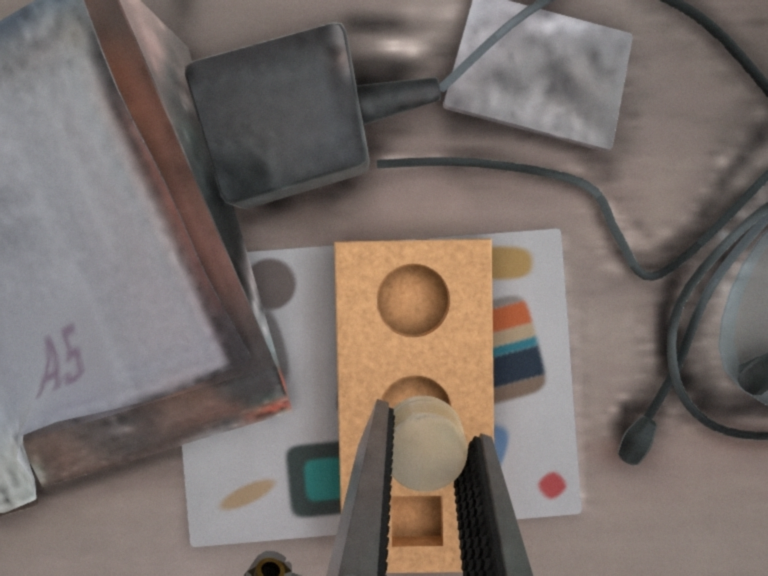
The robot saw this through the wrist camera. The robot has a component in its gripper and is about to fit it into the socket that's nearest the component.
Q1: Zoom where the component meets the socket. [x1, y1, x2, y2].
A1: [270, 300, 500, 530]
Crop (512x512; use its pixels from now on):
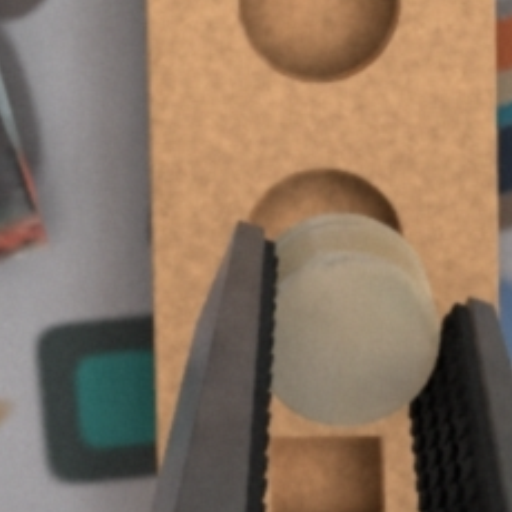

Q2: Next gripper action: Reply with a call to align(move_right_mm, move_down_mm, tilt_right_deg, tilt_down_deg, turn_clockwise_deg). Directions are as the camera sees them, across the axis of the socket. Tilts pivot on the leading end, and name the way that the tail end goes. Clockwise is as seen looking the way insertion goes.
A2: align(0.1, 7.7, -2, -7, 0)

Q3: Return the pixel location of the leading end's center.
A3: (337,297)

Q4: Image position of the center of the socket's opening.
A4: (323,249)

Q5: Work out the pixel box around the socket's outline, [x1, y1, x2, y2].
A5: [241, 168, 404, 329]

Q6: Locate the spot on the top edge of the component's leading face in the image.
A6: (339,211)

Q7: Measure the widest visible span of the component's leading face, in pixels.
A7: 181

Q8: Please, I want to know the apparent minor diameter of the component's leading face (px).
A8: 169

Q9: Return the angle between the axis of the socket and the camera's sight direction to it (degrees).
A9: 14.9

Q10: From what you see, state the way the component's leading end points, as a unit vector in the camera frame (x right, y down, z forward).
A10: [-0.03, -0.17, 0.99]

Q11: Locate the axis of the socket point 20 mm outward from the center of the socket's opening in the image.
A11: (327,275)

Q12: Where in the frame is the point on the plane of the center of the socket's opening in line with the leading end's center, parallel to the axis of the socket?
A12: (322,213)

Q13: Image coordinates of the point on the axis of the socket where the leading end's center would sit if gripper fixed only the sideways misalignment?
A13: (337,342)
